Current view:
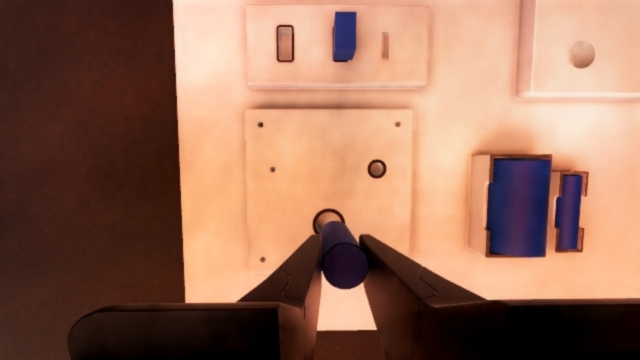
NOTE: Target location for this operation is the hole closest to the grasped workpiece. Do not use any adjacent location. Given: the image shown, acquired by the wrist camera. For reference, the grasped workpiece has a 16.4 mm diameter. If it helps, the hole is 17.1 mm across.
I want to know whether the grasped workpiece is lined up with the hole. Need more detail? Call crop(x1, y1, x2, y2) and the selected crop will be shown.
crop(290, 170, 430, 310)
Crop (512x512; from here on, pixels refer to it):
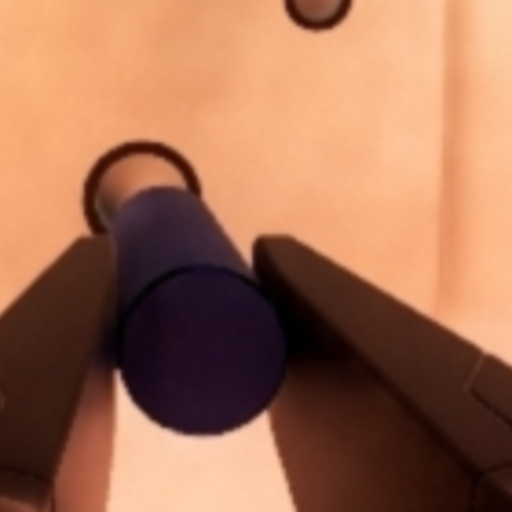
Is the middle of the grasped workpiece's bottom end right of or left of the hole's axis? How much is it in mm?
1.6 mm right
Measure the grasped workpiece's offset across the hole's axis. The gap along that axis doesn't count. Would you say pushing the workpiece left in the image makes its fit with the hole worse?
No
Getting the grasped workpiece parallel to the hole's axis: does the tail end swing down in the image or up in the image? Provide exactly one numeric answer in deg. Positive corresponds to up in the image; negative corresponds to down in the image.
-4
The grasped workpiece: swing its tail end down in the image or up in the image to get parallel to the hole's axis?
Down
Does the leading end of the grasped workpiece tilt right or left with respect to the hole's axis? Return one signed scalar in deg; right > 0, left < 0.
0
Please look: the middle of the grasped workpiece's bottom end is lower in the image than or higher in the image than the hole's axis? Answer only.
Higher
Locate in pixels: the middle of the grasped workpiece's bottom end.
(164, 240)
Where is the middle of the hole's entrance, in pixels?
(142, 200)
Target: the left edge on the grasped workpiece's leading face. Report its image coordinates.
(108, 241)
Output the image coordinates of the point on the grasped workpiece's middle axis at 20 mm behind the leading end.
(176, 275)
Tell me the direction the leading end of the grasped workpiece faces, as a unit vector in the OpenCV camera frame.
[-0.02, 0.00, 1.00]
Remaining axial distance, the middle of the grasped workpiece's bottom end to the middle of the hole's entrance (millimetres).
Unclear when looking along the axis: about 25 to 43 mm. A side view would help.
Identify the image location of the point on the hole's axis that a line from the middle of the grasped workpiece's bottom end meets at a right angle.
(152, 258)
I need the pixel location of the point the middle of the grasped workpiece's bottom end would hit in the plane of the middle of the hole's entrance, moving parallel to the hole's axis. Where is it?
(151, 185)
